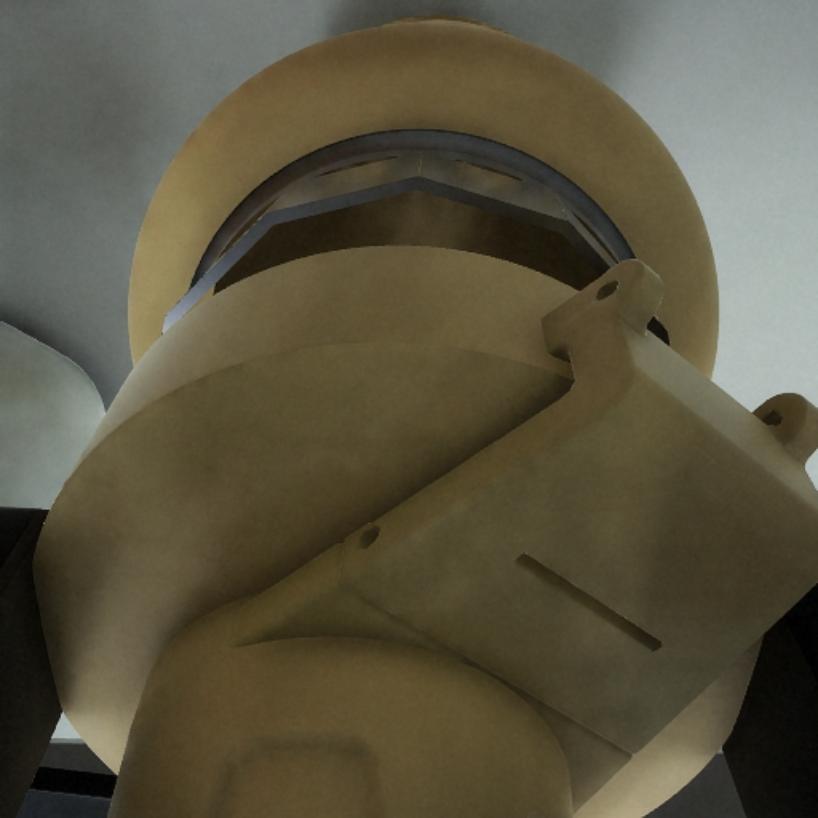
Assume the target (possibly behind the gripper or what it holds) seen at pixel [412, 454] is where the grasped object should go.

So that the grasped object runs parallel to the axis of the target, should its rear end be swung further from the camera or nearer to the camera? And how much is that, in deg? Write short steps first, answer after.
If it were straight, the grasped object would be seen about 31° from end-on
It's seen about 39° from end-on
Its rear end leans 39 - 31 = 8° further from the camera, so its leading end points nearer to the camera
Answer: 8° nearer
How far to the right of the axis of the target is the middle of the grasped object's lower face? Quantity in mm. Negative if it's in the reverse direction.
-0.3
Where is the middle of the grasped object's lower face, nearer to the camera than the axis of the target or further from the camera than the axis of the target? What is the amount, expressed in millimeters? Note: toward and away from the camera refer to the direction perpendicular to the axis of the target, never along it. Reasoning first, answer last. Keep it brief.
Leading end at [402, 532], target at [412, 454]
Gap along the axis ≈ 5.5 mm
Pushed straight on, it lands at [404, 508]
Its miss has a component of 54.0 px further from the camera
Scale that way ≈ 7.59 px/mm
Offset = 54.0 / 7.59 = 7.1 mm
Answer: 7.1 mm further
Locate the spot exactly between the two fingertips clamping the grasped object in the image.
[397, 562]
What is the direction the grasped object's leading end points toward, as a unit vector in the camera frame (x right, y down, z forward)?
[0.04, -0.53, 0.85]
